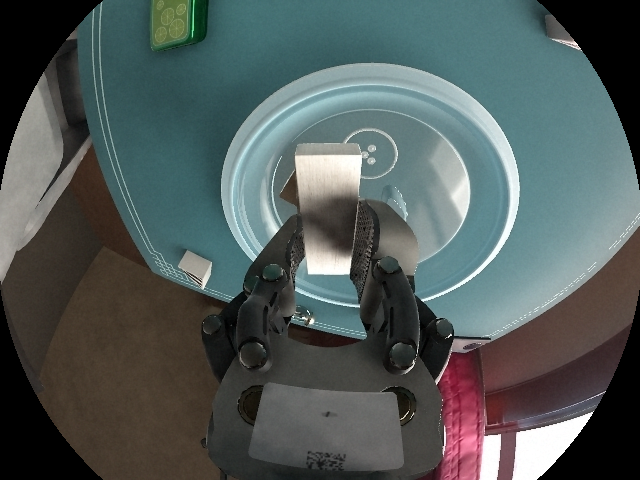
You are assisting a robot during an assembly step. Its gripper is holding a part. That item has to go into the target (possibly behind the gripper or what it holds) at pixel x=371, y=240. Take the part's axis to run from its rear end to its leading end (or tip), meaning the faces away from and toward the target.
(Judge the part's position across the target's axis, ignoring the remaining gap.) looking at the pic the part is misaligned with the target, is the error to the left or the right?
to the left
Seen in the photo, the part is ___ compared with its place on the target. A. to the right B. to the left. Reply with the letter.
B
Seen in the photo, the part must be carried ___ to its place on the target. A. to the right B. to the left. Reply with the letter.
A
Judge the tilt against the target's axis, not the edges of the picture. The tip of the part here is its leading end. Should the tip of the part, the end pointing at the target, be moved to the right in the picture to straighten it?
Yes
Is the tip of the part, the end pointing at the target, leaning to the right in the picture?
No
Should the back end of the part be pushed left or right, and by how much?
Left, 7°
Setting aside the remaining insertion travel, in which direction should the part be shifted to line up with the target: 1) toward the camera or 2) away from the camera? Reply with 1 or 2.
2
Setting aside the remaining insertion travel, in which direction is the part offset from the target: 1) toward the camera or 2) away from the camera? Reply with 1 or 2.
1
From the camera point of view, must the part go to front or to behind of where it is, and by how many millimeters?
To behind, 31 mm
